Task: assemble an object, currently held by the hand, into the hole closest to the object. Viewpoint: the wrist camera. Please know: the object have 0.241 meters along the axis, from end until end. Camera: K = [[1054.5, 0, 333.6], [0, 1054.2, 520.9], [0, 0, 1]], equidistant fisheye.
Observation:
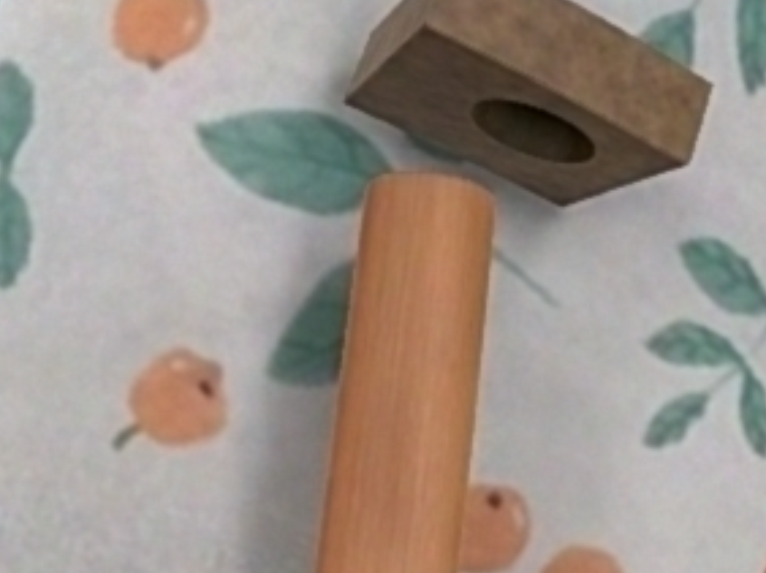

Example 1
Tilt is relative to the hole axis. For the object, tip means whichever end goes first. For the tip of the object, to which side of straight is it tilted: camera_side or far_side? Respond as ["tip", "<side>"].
["tip", "far_side"]

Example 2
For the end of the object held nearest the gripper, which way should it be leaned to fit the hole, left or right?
left

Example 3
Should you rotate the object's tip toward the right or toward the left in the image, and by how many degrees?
Toward the right, 13°

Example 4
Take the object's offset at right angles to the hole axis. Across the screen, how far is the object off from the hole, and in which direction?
15.3 mm to the left

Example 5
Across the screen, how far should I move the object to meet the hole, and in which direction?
15.3 mm to the right

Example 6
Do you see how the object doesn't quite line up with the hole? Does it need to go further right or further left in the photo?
It needs to go further right.
